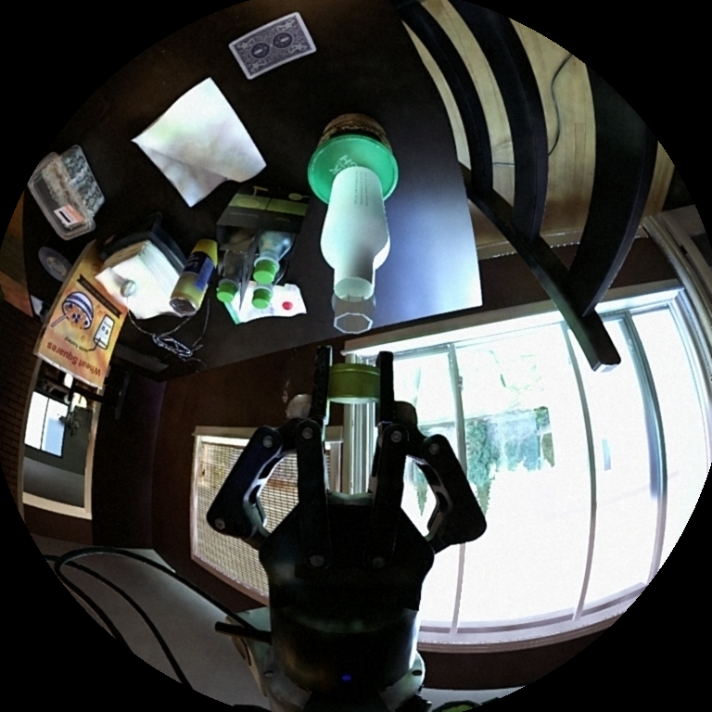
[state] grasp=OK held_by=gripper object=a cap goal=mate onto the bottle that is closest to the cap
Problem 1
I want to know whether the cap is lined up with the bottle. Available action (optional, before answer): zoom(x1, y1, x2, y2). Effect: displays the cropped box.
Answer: zoom(270, 290, 430, 450)
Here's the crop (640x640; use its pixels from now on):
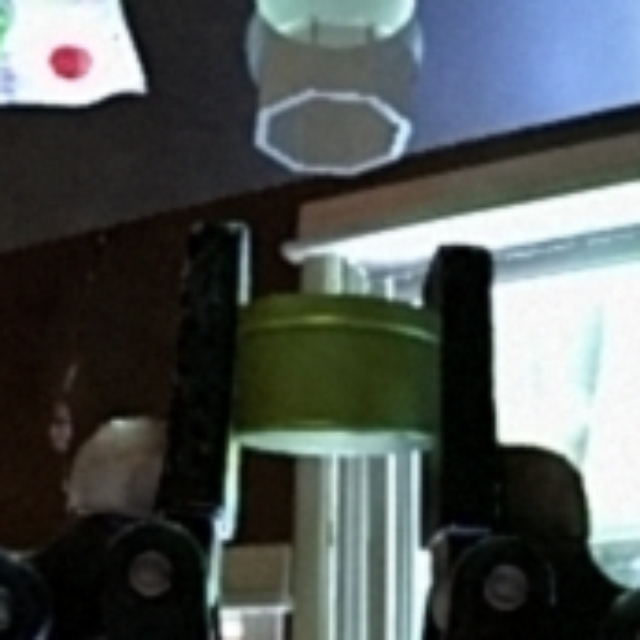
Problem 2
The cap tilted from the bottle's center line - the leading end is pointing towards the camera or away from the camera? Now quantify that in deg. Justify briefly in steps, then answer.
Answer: If it were straight, the cap would be seen about 68° from end-on
It's seen about 77° from end-on
Its tail end leans 77 - 68 = 9° away from the camera, so its leading end points towards the camera
Answer: 9° towards
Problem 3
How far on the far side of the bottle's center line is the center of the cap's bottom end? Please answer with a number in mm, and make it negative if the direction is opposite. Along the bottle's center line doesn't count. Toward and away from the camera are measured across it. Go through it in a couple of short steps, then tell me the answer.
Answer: Leading end at [338, 320], bottle at [331, 135]
Gap along the axis ≈ 26.8 mm
Pushed straight on, it lands at [341, 140]
Its miss has a component of 5.2 px away from the camera
Scale that way ≈ 3.79 px/mm
Offset = 5.2 / 3.79 = 1.4 mm
Answer: 1.4
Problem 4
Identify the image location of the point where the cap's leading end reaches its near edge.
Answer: [339, 292]
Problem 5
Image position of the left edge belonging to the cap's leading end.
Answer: [231, 315]
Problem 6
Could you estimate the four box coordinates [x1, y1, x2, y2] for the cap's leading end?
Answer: [231, 292, 444, 342]
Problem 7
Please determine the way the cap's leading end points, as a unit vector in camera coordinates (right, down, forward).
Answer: [0.03, -0.96, 0.28]
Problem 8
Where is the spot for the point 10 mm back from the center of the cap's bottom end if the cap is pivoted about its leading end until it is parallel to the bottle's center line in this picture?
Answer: [336, 394]
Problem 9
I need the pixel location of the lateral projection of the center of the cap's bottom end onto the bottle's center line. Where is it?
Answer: [326, 315]
